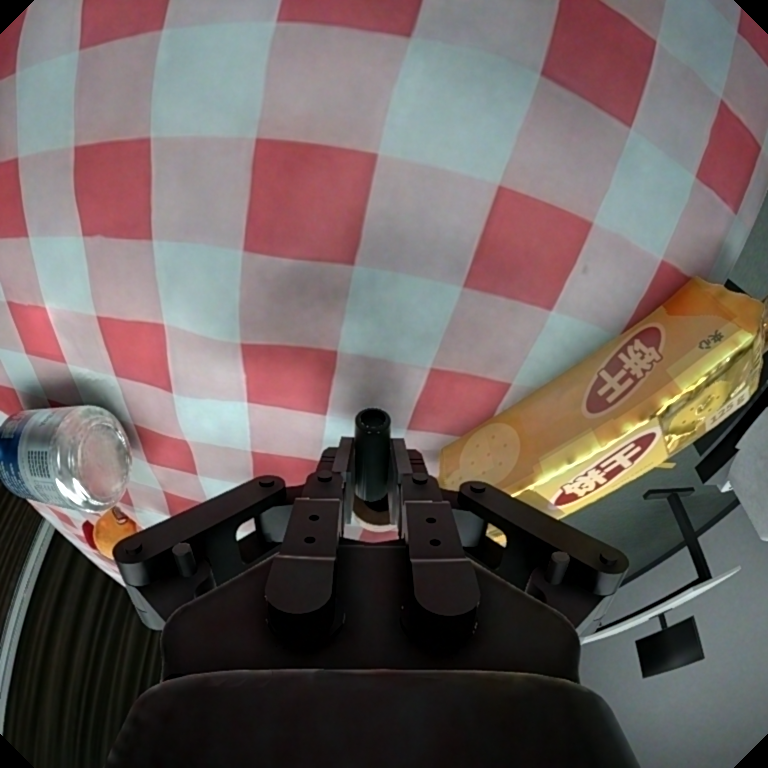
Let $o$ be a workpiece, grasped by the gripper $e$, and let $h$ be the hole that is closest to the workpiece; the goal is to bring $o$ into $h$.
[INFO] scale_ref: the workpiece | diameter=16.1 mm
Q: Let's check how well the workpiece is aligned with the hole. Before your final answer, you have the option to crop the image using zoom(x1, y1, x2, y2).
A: zoom(280, 380, 430, 530)
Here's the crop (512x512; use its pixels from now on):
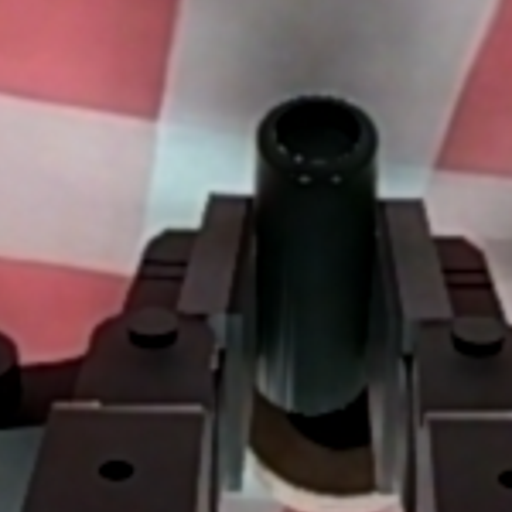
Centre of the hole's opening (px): (342, 391)
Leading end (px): (311, 366)
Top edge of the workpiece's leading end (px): (311, 321)
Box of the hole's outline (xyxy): [281, 333, 402, 449]
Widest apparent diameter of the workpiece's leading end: 119 px
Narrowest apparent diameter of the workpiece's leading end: 94 px
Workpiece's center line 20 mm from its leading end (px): (313, 271)
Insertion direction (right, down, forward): [-0.04, 0.54, 0.84]
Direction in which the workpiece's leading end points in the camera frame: [-0.04, 0.80, 0.60]
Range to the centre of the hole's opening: 18.3 cm

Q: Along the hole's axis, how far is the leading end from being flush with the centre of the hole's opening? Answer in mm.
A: Hard to tell when looking along the axis: about 3 to 23 mm. A look from the side would help.
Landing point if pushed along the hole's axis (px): (310, 394)
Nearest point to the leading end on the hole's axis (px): (346, 362)

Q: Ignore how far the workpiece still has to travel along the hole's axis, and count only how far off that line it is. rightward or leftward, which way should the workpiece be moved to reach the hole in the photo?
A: rightward

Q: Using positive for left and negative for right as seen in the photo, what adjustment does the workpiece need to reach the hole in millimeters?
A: -4.7 mm

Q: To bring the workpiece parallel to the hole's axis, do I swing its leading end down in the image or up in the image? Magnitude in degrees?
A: 20.6 deg up

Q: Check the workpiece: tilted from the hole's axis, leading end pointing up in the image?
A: No

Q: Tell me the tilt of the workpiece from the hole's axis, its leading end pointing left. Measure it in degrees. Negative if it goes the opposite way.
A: 0.0

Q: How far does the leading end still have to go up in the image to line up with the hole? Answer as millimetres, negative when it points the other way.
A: 0.7
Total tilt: 20.6 deg
